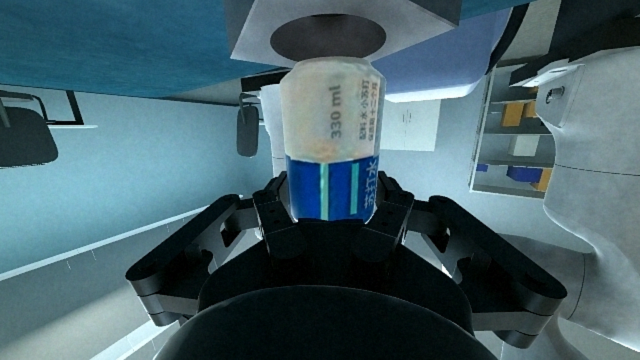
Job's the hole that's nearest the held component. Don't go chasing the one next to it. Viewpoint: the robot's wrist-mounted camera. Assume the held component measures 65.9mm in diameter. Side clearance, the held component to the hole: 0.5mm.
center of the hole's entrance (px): [327, 46]
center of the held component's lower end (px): [332, 65]
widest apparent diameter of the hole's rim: 116 px
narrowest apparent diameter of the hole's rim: 51 px
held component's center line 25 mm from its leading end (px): [331, 108]
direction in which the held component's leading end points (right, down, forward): [-0.02, -0.94, -0.35]
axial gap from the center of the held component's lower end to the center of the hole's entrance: 10.3 mm
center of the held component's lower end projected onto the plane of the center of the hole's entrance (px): [332, 46]
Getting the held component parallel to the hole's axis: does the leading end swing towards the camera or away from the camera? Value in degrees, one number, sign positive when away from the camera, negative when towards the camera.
6
